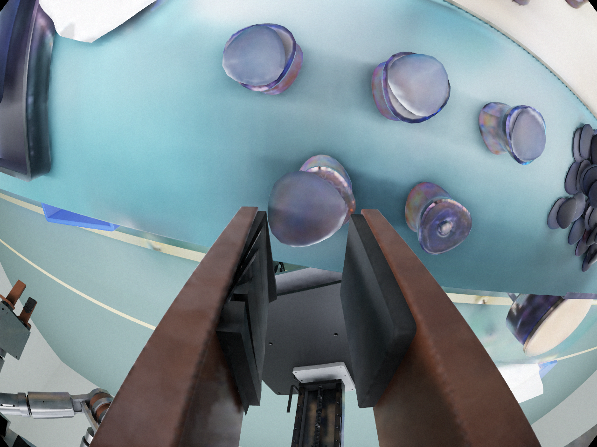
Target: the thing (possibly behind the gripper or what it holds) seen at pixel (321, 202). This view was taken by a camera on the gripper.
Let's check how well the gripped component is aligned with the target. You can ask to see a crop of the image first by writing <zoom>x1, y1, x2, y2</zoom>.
<zoom>260, 100, 430, 270</zoom>
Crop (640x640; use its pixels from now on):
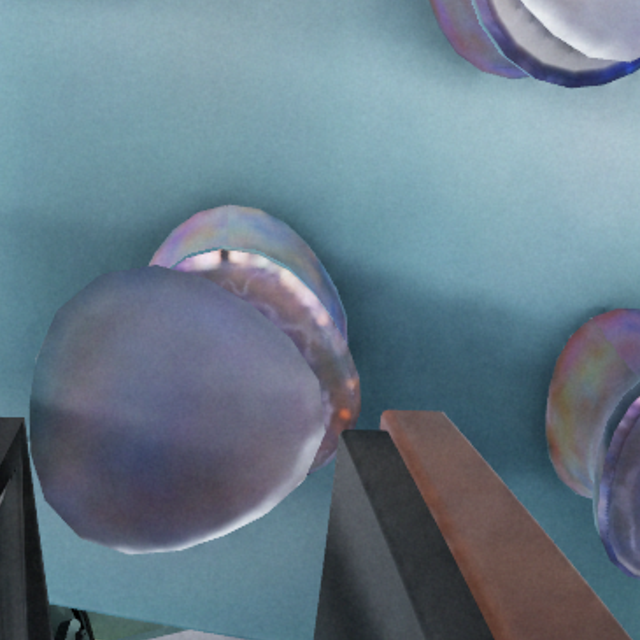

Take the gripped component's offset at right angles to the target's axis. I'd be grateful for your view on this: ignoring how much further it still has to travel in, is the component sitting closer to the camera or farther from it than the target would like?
closer

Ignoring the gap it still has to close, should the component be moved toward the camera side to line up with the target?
No

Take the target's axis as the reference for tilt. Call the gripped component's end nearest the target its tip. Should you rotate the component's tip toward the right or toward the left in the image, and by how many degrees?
Toward the right, 5°

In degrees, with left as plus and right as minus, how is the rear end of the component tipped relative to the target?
-5°

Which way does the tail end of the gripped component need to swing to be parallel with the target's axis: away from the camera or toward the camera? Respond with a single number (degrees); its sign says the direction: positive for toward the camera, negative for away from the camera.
-7
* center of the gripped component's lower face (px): [168, 414]
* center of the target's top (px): [230, 385]
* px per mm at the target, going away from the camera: 10.5
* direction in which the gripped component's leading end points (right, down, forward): [0.00, -0.33, 0.94]
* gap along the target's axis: 20 mm
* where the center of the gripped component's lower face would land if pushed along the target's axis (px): [189, 325]
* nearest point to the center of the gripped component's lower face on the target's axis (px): [221, 487]
